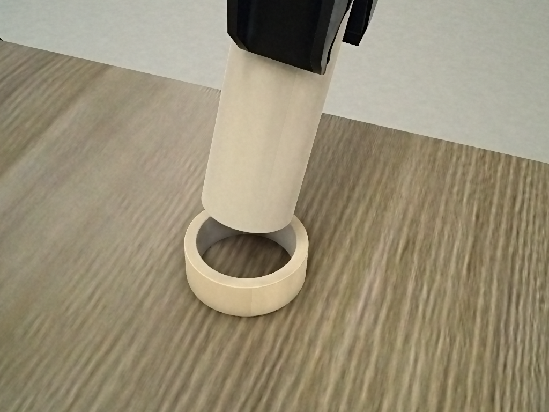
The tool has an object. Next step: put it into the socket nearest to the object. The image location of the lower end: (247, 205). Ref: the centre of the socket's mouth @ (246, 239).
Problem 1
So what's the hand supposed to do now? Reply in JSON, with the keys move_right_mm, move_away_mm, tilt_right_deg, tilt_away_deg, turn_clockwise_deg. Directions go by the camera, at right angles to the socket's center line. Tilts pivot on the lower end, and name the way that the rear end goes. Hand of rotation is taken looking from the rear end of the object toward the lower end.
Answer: {"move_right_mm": -0.2, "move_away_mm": -0.1, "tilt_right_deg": -11, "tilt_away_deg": -10, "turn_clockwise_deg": 0}
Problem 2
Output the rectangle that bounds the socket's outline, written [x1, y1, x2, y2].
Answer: [196, 205, 296, 277]
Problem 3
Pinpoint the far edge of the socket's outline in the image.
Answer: (246, 205)
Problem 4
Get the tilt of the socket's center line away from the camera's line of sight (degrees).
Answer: 44
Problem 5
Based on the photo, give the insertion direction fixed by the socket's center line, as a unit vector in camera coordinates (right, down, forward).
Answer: [-0.04, 0.73, 0.68]
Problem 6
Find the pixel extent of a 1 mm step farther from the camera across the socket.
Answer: 2.2
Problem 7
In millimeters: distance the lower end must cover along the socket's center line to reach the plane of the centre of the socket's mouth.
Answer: 15 mm
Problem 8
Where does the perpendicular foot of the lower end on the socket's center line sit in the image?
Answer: (246, 205)
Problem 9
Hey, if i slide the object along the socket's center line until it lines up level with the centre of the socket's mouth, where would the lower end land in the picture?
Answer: (247, 239)
